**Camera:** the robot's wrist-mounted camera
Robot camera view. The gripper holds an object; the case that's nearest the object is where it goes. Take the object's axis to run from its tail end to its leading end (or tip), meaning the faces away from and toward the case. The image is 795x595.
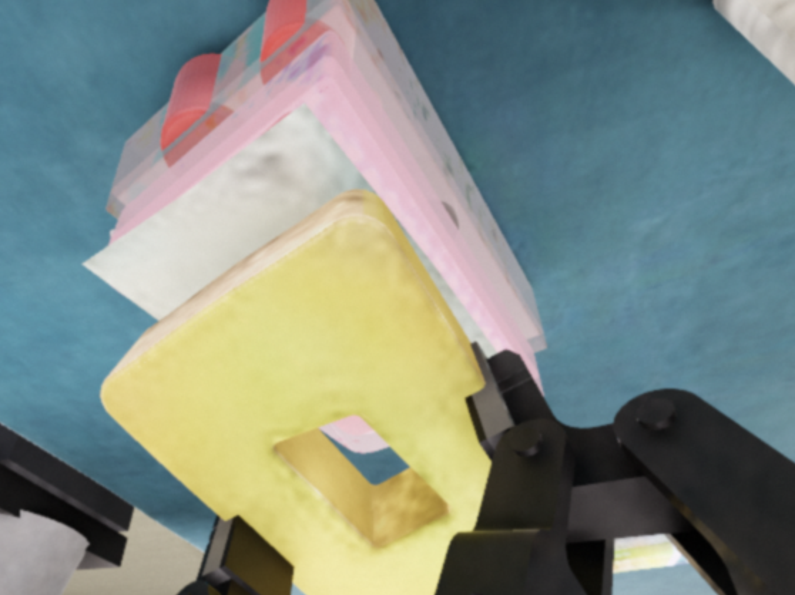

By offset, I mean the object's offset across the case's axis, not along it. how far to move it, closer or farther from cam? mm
closer, 1.4 mm

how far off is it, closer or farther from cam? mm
farther, 1.4 mm

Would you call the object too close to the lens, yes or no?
No

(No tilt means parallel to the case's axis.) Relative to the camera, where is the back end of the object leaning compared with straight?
Toward the camera

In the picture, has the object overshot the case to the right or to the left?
It has overshot to the right.
